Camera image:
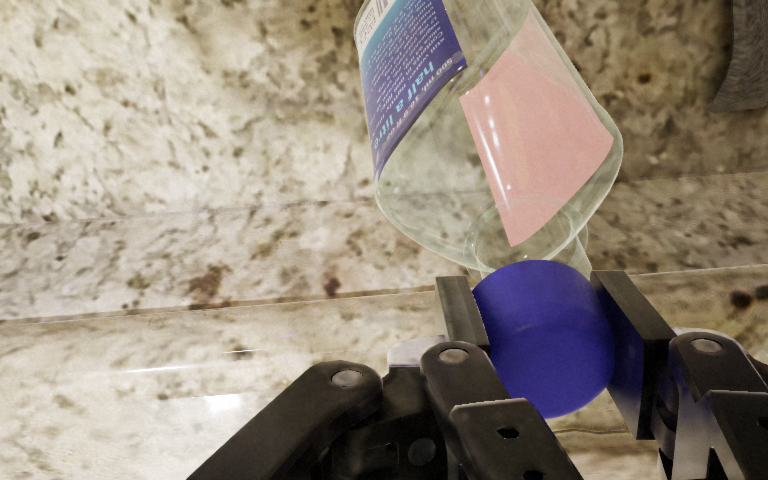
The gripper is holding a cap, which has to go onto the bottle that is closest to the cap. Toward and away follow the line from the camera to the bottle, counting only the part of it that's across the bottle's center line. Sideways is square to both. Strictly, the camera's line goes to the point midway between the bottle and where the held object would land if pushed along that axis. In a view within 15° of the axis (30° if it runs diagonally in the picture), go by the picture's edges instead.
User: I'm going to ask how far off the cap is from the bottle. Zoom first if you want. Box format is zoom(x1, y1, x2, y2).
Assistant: zoom(370, 250, 600, 480)
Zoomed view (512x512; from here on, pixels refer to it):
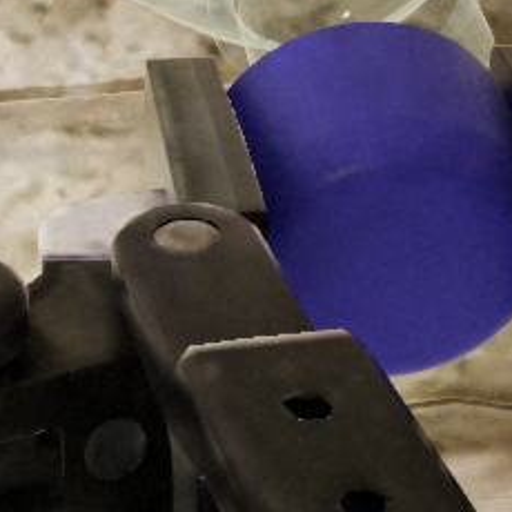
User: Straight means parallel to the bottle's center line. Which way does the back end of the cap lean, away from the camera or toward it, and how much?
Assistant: Toward the camera, 8 degrees.
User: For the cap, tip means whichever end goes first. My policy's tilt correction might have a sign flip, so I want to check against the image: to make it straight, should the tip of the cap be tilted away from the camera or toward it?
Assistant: The tip should be tilted toward the camera.
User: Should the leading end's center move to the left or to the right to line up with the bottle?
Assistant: right
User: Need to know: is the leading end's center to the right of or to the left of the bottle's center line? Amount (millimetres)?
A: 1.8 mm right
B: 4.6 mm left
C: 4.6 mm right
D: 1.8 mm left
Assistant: B
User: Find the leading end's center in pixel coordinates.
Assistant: (355, 146)
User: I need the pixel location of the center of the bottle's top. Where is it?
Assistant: (377, 77)
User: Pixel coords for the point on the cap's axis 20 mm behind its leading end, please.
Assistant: (395, 278)
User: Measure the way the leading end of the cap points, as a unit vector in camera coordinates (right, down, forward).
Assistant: [-0.02, -0.52, 0.85]
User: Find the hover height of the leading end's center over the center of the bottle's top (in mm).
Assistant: 8.7 mm
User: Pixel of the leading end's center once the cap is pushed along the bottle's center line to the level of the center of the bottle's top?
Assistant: (335, 89)
